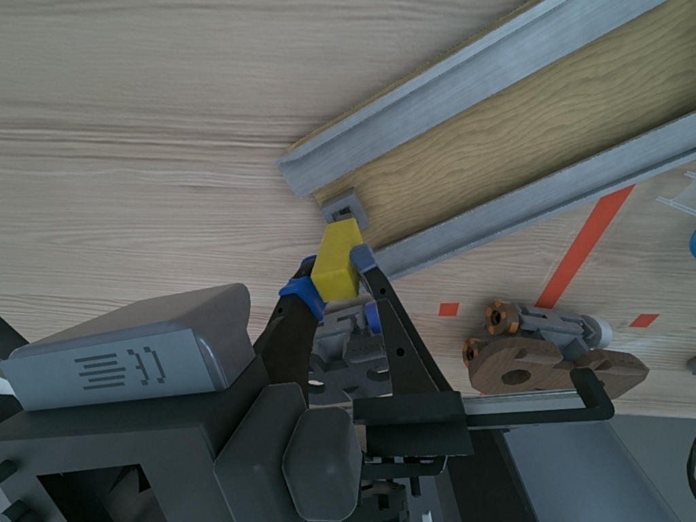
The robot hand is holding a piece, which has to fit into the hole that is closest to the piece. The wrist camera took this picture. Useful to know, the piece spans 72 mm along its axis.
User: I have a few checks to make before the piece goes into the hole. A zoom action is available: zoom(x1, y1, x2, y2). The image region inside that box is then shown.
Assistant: zoom(300, 170, 400, 270)
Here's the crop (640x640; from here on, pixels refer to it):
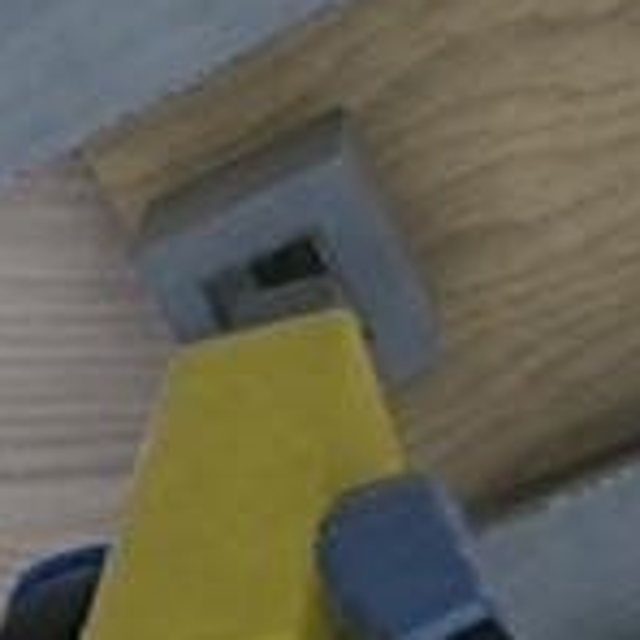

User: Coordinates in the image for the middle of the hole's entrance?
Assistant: (286, 309)

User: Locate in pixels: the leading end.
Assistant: (304, 320)

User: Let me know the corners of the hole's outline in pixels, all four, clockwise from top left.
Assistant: (199, 282), (313, 228), (371, 336), (260, 386)

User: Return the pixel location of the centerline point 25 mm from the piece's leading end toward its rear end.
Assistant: (282, 437)

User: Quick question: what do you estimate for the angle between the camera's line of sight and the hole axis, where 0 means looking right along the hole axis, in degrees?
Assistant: 25

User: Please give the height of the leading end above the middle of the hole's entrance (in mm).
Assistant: 6.5

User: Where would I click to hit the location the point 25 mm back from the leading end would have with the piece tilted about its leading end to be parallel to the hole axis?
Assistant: (292, 427)

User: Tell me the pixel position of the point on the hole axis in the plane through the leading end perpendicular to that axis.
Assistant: (282, 333)

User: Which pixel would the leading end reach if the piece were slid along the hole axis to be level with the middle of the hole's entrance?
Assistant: (307, 297)

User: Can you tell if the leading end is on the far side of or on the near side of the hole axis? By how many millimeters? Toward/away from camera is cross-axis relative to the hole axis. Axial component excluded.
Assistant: 2.0 mm to the near side

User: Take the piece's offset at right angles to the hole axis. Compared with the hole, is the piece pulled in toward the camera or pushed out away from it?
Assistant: Pulled in

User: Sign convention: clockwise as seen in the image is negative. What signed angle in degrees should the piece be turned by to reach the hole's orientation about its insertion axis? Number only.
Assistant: 10

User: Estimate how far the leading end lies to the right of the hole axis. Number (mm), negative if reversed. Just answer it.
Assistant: +2.3

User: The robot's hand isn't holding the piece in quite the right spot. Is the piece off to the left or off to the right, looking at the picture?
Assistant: It's off to the right.

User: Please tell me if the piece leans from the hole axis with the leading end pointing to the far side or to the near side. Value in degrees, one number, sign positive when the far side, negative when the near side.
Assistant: -3

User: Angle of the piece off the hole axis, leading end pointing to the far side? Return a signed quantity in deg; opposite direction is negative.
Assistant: -3

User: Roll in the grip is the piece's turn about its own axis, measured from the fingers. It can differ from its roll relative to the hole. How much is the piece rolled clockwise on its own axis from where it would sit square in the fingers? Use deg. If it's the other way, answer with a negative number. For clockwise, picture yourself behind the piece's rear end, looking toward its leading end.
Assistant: +1

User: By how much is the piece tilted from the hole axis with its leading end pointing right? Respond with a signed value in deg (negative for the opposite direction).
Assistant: +2

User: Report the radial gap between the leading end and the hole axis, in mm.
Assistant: 3.0
